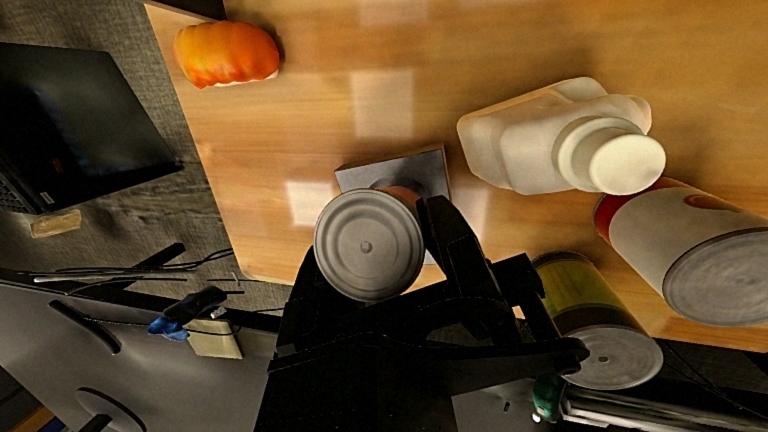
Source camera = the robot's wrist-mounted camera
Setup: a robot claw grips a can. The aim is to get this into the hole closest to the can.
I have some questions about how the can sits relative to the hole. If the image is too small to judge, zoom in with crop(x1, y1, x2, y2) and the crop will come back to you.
crop(310, 150, 520, 360)
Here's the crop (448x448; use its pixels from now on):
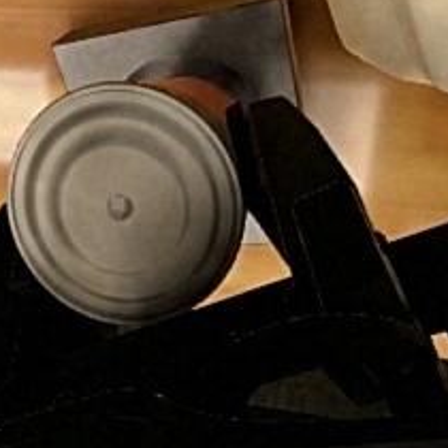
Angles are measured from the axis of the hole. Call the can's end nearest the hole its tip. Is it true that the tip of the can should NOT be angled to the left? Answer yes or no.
no
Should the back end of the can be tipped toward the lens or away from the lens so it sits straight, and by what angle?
Away from the lens, 16.8°
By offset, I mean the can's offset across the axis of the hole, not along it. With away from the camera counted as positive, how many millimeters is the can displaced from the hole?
1.2 mm
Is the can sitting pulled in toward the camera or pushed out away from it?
Pushed out away from the camera, 1.2 mm.
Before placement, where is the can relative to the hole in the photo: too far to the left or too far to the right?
It's too far to the right.
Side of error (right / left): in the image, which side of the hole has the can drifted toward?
Right
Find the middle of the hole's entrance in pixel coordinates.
[187, 132]
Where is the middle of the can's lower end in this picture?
[186, 152]
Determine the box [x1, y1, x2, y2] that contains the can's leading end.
[113, 75, 265, 228]
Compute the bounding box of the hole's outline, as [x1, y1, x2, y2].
[110, 54, 269, 200]
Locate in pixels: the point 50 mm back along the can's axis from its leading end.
[135, 193]
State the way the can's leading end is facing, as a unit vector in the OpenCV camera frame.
[0.25, -0.13, 0.96]
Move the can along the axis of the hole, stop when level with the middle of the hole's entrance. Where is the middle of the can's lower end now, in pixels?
[192, 138]
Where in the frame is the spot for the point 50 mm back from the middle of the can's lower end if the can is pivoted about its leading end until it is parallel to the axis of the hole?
[140, 266]
